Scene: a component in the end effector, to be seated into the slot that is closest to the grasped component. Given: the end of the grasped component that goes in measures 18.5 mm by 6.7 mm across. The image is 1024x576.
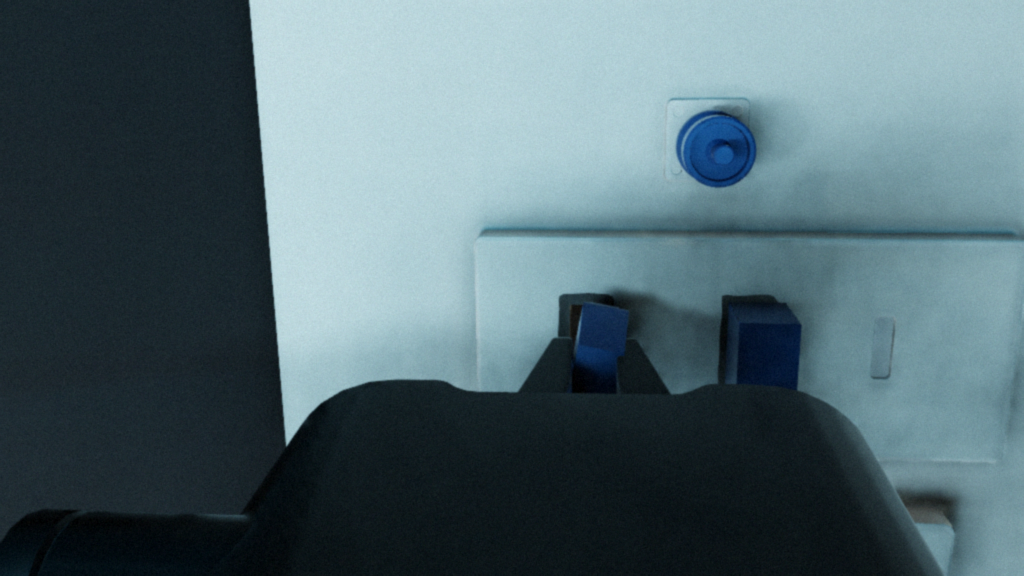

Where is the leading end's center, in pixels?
[596, 344]
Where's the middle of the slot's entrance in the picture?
[585, 346]
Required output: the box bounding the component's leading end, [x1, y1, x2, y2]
[573, 301, 619, 386]
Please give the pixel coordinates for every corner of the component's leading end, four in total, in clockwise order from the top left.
[589, 301], [619, 307], [602, 386], [573, 381]
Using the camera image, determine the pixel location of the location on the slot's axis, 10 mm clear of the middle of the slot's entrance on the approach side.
[584, 360]
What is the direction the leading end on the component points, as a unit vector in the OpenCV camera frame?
[0.09, -0.15, 0.98]
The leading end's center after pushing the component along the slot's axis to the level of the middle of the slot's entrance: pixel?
[596, 342]
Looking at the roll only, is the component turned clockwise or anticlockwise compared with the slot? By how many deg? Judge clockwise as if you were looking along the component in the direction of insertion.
clockwise, 10.6 degrees
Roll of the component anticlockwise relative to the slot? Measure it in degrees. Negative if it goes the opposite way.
-10.6
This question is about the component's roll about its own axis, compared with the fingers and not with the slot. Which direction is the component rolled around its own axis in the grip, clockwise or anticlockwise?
clockwise
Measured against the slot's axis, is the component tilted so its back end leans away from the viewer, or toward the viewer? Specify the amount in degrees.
toward, 5.5 degrees
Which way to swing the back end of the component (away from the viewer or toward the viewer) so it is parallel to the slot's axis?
away
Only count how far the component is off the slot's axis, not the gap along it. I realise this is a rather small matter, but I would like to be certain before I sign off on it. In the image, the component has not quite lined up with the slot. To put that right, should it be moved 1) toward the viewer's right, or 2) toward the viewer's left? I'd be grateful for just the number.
2
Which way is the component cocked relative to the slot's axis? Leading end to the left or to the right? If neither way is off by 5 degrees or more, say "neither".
neither
